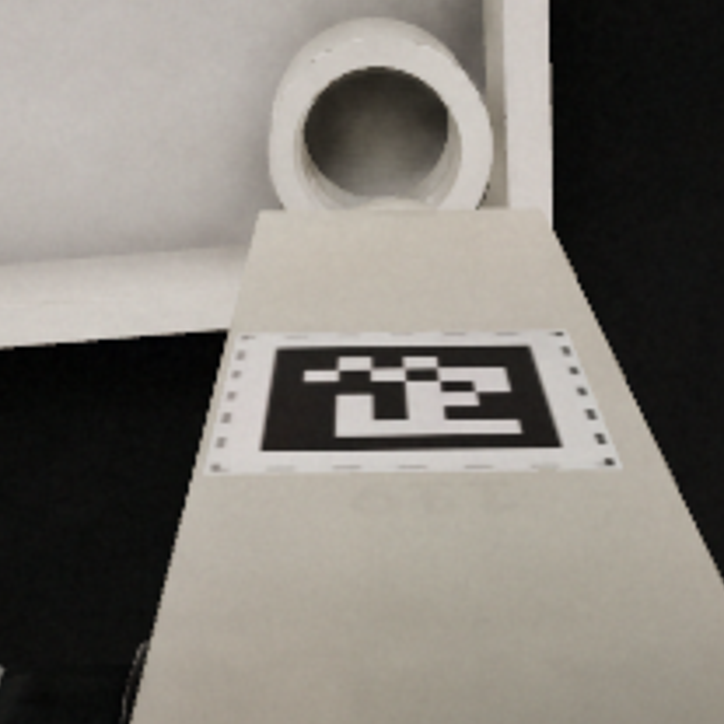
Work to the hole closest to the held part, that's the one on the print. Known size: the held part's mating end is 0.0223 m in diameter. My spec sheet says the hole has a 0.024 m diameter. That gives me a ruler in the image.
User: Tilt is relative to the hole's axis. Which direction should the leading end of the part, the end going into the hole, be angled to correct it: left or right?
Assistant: left
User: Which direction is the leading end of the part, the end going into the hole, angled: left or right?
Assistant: right
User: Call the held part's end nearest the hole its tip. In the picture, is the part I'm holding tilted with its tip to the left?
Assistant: No
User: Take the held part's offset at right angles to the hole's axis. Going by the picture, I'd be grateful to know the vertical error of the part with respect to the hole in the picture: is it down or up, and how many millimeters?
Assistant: Down, 9 mm
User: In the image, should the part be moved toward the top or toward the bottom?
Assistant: Top
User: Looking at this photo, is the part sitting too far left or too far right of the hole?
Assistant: It's sitting too far right.
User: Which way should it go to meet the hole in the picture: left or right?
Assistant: Left
